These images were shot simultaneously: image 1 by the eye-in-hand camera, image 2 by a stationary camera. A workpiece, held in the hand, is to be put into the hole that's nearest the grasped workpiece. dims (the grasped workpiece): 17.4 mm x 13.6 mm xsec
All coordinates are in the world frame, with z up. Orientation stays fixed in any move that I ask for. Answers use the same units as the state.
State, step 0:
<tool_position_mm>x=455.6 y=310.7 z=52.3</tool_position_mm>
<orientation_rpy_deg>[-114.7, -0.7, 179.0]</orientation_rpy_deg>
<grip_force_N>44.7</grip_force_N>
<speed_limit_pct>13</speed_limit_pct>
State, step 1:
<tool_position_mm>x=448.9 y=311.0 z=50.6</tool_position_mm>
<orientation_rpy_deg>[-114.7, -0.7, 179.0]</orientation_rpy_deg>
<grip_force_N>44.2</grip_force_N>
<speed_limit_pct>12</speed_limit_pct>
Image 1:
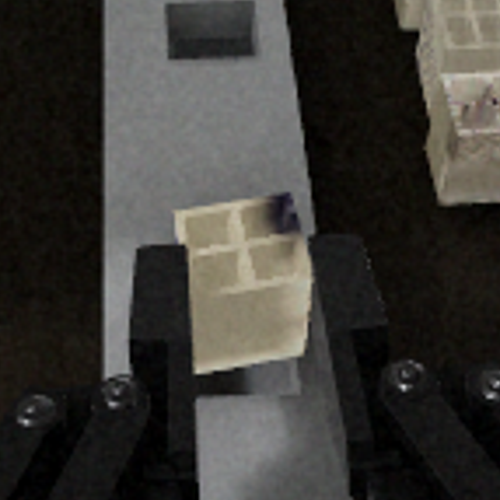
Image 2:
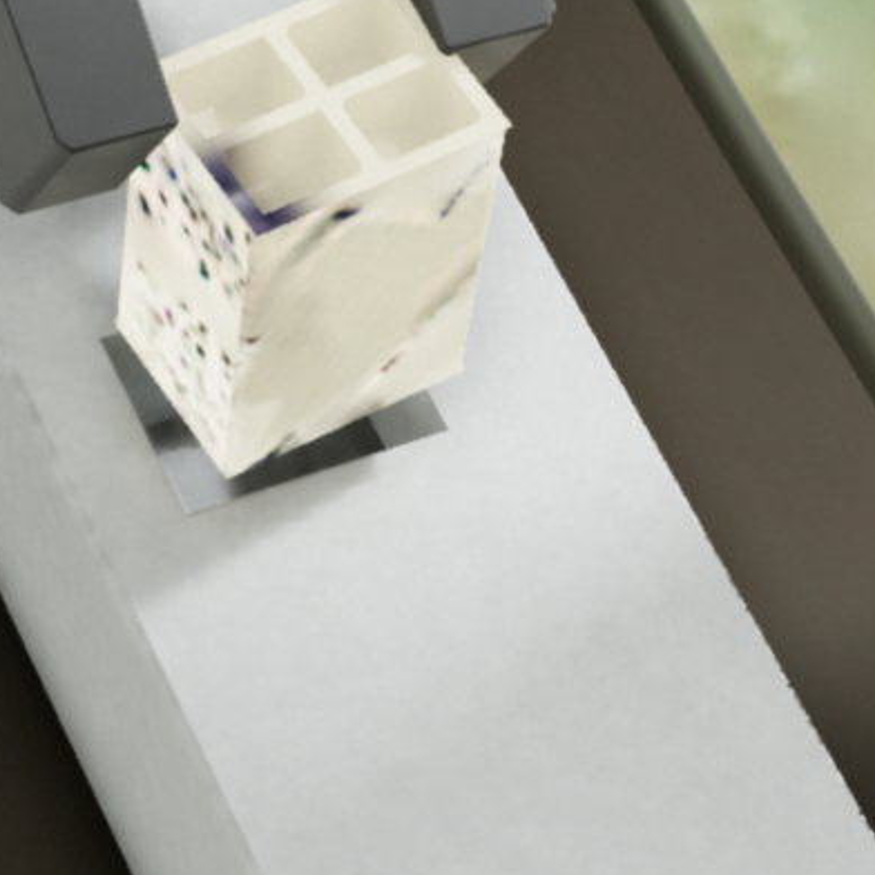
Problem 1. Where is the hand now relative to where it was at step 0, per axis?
x=-6.7 y=0.3 z=-1.7
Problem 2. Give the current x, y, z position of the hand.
x=448.9 y=311.0 z=50.6
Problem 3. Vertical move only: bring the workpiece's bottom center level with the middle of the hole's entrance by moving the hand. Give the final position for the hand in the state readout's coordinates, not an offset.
x=448.9 y=311.0 z=44.2
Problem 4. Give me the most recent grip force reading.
44.2 N
